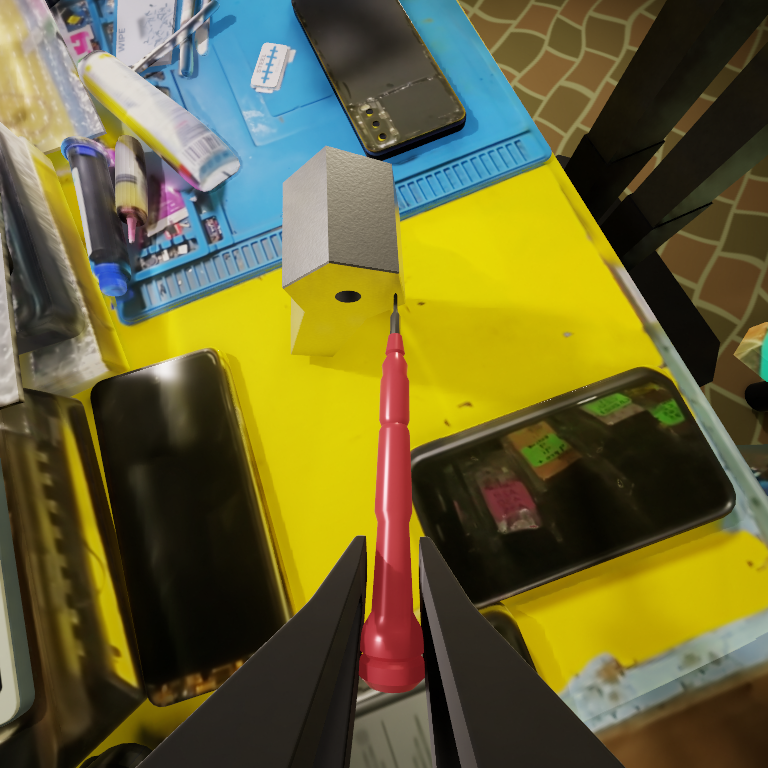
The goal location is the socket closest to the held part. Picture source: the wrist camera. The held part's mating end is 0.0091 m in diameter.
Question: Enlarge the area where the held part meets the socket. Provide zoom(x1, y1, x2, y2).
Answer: zoom(320, 220, 500, 400)
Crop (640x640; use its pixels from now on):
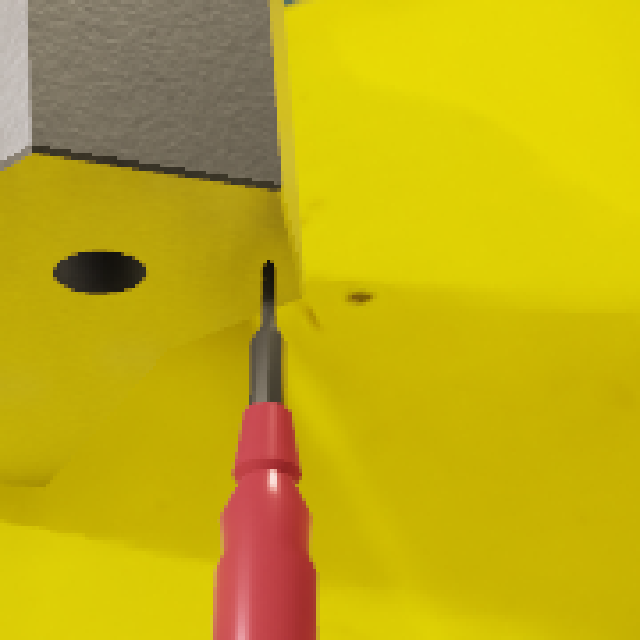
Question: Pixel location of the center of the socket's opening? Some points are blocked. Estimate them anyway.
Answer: [100, 273]
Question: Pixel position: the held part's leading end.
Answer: [269, 257]
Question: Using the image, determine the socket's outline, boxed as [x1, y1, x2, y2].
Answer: [52, 250, 146, 294]
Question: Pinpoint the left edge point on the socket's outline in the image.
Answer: [52, 275]
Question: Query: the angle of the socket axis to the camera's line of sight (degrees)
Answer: 63.4
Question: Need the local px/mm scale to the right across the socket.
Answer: 8.9
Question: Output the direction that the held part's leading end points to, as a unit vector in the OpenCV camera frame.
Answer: [0.02, -0.91, 0.41]
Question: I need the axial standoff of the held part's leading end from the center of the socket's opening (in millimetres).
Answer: 1.5
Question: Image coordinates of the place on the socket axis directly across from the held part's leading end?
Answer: [100, 285]
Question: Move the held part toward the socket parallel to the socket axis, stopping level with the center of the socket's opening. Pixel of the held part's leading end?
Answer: [268, 244]
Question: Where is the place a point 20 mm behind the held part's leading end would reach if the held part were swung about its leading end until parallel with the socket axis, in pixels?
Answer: [281, 432]
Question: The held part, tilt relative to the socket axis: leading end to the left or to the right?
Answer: Right
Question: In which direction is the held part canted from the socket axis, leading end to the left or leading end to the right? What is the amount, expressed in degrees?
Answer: 4.5° right
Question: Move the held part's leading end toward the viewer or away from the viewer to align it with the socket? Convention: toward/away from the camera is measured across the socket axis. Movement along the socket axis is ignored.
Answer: Away
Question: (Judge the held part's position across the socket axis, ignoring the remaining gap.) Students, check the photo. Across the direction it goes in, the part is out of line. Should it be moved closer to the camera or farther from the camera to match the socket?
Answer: Farther
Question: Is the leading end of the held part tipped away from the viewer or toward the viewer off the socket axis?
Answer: Away
